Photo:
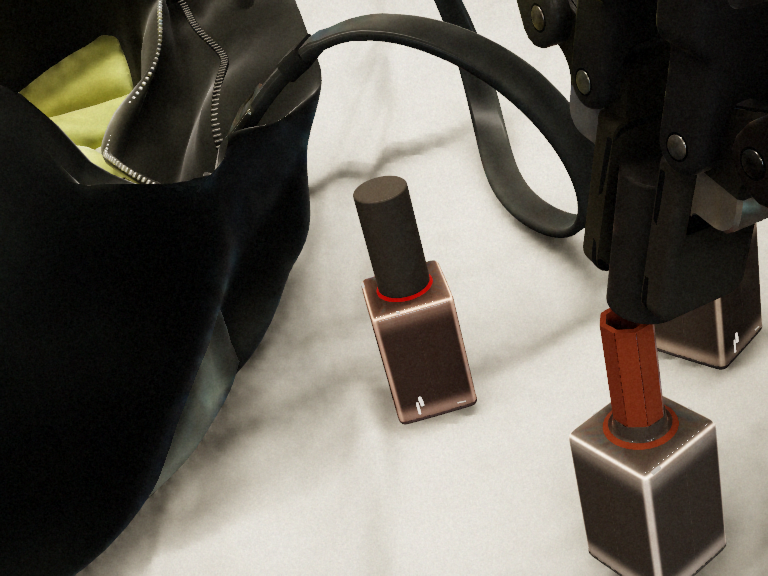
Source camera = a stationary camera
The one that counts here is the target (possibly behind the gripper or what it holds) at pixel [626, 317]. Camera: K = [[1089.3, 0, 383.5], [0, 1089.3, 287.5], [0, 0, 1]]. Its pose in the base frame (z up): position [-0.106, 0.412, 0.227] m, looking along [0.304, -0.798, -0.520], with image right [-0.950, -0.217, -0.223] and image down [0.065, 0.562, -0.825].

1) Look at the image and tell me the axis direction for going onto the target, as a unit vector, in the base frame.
[0.00, 0.00, -1.00]

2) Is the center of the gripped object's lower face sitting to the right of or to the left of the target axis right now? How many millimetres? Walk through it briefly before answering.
Leading end at x=644, y=300, target at x=626, y=317
Gap along the axis ≈ 8.4 mm
Pushed straight on, it lands at x=648, y=331
Its miss has a component of 20.6 px right
Scale that way ≈ 4.49 px/mm
Offset = 20.6 / 4.49 = 4.6 mm
=> right, 4.6 mm

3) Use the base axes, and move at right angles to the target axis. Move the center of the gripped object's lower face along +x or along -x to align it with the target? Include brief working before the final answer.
Move right ≈ -4.6 mm, along [-0.99, -0.10, 0.00]
Move to the far side ≈ 6.2 mm, along [0.10, -0.99, 0.00]
x: -4.6 × -0.99 + 6.2 × 0.1 = 5.2 mm
=> +x

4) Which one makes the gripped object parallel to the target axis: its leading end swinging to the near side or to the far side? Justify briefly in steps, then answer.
Leading end at x=644, y=300
10 mm back along its center line: x=649, y=264
If it were straight, that would be at x=640, y=263
The difference has a component of 1.9 px to the near side
At about 2.49 px/mm, that's 1.9 / 2.49 = 0.8 mm
Its back end leans asin(0.8 / 10) = 5° that way, so its leading end points to the far side
=> near side

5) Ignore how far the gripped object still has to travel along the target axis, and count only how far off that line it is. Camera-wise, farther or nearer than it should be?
Nearer

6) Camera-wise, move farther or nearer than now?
Farther

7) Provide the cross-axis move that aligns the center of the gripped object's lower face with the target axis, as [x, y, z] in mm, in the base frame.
[5.2, -5.7, 0.0]

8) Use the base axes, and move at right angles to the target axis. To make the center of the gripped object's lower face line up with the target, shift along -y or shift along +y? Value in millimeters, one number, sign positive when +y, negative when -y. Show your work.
Move right ≈ -4.6 mm, along [-0.99, -0.10, 0.00]
Move to the far side ≈ 6.2 mm, along [0.10, -0.99, 0.00]
y: -4.6 × -0.1 + 6.2 × -0.99 = -5.7 mm
=> -5.7

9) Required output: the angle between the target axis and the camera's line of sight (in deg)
55 degrees

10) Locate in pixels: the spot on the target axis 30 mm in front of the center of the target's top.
x=611, y=205

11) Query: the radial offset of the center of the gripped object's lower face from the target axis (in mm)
7.8 mm
